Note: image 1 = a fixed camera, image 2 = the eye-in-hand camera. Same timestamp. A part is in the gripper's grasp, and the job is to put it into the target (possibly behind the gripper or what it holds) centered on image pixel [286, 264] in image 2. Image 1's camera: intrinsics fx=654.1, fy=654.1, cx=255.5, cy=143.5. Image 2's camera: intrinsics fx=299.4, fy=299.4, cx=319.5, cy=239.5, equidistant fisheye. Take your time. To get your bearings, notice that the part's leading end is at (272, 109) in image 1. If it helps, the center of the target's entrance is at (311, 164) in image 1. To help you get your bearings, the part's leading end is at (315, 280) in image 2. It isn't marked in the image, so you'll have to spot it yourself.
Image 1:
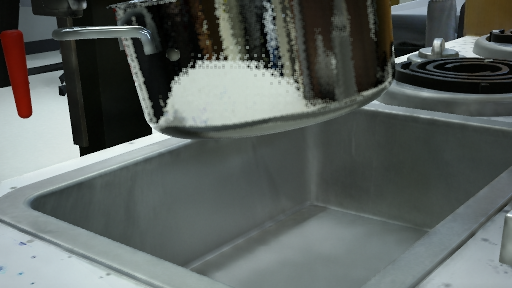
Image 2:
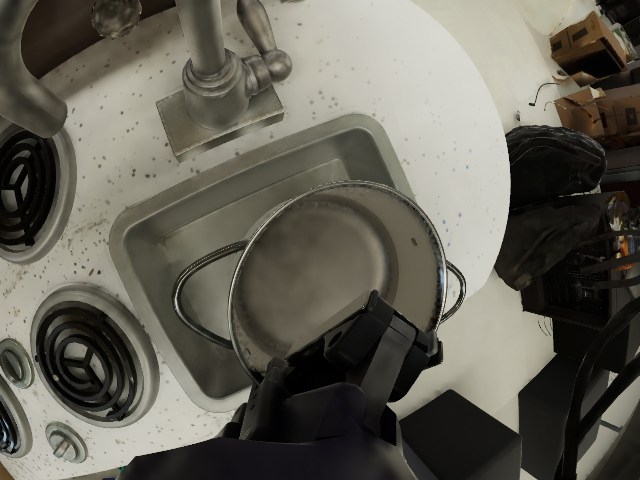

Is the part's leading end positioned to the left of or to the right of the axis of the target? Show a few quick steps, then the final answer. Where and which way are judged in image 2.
Leading end at (315, 280), target at (286, 264)
Gap along the axis ≈ 28.3 mm
Pushed straight in, it lands at (307, 274)
Its miss has a component of 20.6 px to the right
Scale that way ≈ 1.26 px/mm
Offset = 20.6 / 1.26 = 16.3 mm
Answer: right
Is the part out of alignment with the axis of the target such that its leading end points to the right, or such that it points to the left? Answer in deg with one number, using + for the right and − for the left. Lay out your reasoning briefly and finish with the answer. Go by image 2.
Leading end at (315, 280)
50 mm back along its center line: (347, 301)
If it were straight, that would be at (336, 294)
The difference has a component of 10.8 px to the right
At about 1.76 px/mm, that's 10.8 / 1.76 = 6.1 mm
Its tail end leans asin(6.1 / 50) = 7° that way, so its leading end points to the left
Answer: -7
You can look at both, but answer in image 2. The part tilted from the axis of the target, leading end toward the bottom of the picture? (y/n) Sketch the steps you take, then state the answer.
Leading end at (315, 280)
50 mm back along its center line: (347, 301)
If it were straight, that would be at (336, 294)
The difference has a component of 8.6 px toward the bottom of the picture
At about 1.8 px/mm, that's 8.6 / 1.8 = 4.8 mm
Its tail end leans asin(4.8 / 50) = 6° that way, so its leading end points toward the top of the picture
Answer: no
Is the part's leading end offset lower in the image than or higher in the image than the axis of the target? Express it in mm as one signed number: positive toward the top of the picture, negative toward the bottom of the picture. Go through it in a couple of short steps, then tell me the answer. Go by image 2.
Leading end at (315, 280), target at (286, 264)
Gap along the axis ≈ 28.3 mm
Pushed straight in, it lands at (307, 274)
Its miss has a component of 11.2 px toward the bottom of the picture
Scale that way ≈ 1.27 px/mm
Offset = 11.2 / 1.27 = 8.8 mm
Answer: -8.8
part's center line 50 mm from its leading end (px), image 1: (252, 3)
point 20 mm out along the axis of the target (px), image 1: (311, 124)
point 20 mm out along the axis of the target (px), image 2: (290, 266)
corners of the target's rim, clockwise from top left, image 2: (118, 233), (367, 123), (434, 285), (210, 403)
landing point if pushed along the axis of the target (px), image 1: (273, 165)
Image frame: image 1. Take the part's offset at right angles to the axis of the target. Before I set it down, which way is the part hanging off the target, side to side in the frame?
Left
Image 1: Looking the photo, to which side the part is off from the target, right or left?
Left
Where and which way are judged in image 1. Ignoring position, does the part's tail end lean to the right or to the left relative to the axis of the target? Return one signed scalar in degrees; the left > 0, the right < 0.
9
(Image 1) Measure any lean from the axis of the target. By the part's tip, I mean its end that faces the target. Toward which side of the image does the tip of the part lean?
Right
